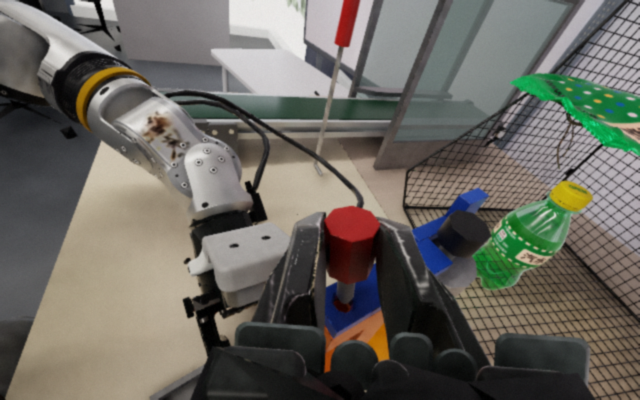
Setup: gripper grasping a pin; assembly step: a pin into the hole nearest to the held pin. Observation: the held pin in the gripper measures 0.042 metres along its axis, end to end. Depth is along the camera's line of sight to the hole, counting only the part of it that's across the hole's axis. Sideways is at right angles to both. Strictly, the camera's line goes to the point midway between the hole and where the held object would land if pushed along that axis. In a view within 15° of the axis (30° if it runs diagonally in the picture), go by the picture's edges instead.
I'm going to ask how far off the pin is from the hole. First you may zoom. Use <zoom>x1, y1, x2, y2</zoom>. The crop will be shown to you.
<zoom>300, 250, 400, 350</zoom>
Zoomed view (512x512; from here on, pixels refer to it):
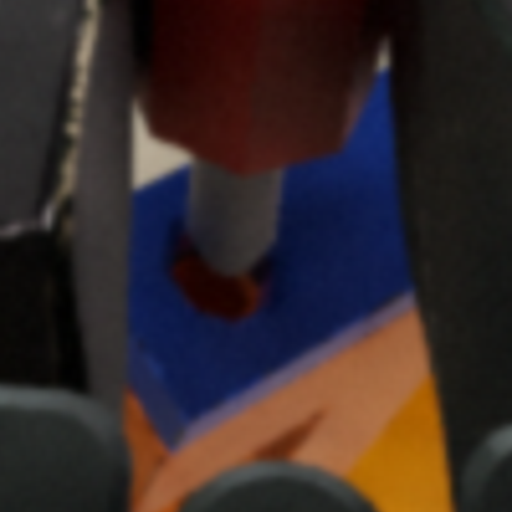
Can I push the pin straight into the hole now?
Not yet. Tilt the pin's rear end 13° right, pivoting on its leading end. Then guide it straight in.
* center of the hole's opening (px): [225, 263]
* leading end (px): [228, 255]
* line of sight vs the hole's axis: 31°
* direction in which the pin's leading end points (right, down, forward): [-0.01, 0.81, 0.58]
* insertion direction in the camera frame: [-0.19, 0.72, 0.67]
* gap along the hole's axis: 0.001 m
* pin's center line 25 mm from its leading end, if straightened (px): [318, 82]
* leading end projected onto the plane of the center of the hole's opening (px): [223, 263]
